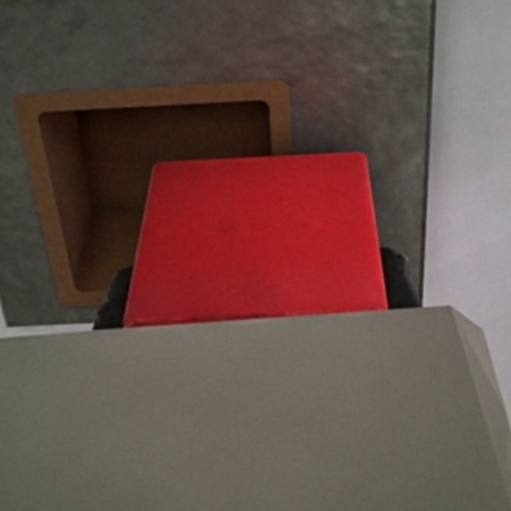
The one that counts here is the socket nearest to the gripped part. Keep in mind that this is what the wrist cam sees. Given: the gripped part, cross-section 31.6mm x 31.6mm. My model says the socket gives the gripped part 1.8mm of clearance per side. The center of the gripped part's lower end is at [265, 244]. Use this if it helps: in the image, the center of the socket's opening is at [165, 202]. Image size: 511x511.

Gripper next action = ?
Move the gripped part 16.1 mm to the left. Then slide it straight in.

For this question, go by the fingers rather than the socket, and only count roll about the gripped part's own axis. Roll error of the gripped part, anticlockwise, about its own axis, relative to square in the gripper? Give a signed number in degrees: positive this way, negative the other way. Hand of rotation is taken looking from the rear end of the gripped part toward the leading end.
-2

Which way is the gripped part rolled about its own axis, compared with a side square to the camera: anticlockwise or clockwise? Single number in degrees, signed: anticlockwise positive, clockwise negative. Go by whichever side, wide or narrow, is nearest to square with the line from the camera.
4

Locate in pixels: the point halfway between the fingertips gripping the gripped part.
[260, 279]

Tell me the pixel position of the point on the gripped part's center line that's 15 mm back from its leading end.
[264, 304]

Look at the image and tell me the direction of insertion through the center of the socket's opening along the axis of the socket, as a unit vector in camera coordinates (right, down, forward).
[0.00, -0.59, 0.81]

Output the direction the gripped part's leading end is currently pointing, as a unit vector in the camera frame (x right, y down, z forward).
[0.01, -0.58, 0.81]

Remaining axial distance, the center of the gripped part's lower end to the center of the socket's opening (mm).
8.0 mm

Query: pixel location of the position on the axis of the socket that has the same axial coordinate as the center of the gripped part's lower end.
[161, 231]

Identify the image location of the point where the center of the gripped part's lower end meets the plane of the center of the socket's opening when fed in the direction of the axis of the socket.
[265, 214]
